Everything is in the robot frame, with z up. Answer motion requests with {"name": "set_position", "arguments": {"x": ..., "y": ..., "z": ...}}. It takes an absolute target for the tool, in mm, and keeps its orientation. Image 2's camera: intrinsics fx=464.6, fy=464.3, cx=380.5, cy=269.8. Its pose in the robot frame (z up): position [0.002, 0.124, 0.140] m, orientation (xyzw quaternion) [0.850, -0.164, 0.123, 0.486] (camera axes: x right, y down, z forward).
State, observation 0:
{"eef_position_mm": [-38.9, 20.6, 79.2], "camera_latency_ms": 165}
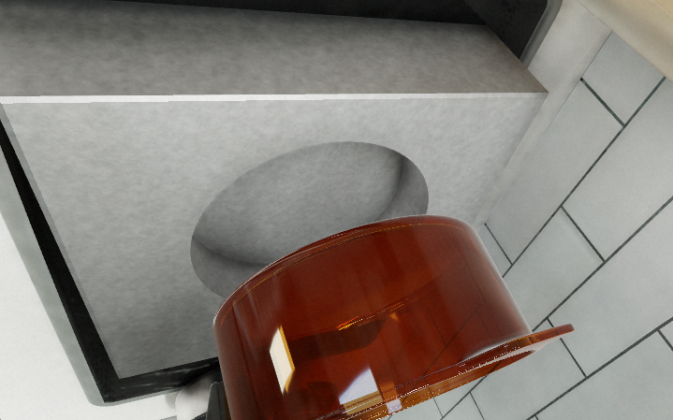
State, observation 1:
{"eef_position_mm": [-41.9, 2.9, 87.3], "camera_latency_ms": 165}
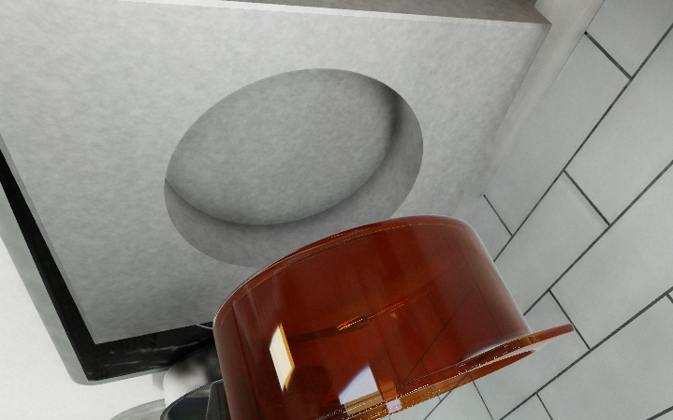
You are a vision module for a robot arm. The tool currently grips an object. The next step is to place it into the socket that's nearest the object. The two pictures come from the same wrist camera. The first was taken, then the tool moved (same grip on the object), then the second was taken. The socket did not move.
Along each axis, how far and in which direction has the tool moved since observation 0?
[-3.0, -17.7, 8.1]
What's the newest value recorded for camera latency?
165 ms
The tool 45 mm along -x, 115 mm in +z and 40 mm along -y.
{"name": "set_position", "arguments": {"x": -86.9, "y": -37.1, "z": 202.3}}
